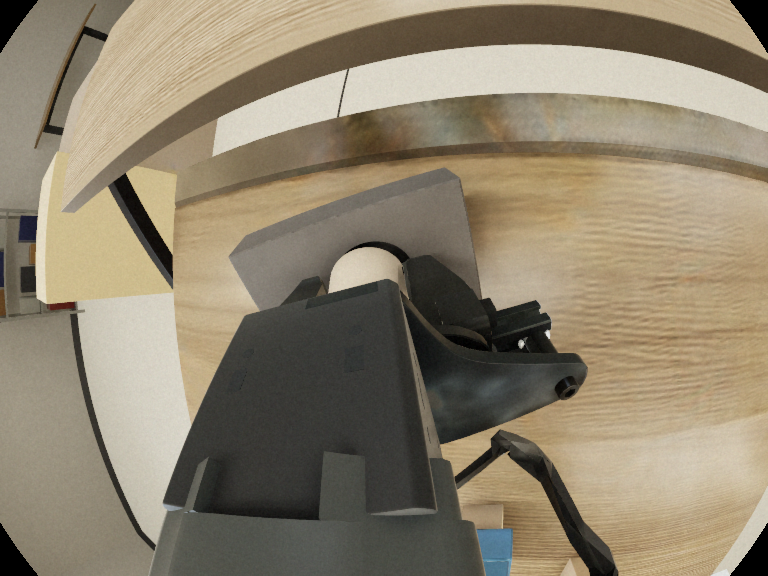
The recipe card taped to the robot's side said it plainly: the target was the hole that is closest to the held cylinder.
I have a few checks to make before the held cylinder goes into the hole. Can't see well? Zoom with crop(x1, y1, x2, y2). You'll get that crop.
crop(270, 180, 430, 340)
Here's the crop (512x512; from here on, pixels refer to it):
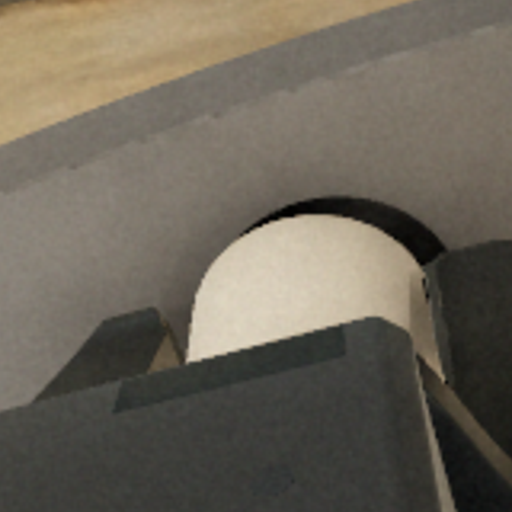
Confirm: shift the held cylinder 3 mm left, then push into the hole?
Not yet. That move goes the wrong way. Shift the held cylinder 3 mm right. Then slide it straight in.
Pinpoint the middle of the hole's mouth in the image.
(335, 313)
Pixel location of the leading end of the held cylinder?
(313, 320)
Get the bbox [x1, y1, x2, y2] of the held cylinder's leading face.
[193, 213, 433, 416]
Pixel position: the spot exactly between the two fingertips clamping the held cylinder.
(318, 356)
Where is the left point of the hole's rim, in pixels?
(207, 321)
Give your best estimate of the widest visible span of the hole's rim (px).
256
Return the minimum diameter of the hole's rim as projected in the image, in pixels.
217
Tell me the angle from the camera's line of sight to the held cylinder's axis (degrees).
31
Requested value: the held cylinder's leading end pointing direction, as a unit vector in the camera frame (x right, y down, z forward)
[-0.07, -0.53, 0.84]
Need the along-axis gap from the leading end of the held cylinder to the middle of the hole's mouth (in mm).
2
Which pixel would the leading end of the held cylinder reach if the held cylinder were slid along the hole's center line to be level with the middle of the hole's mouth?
(313, 313)
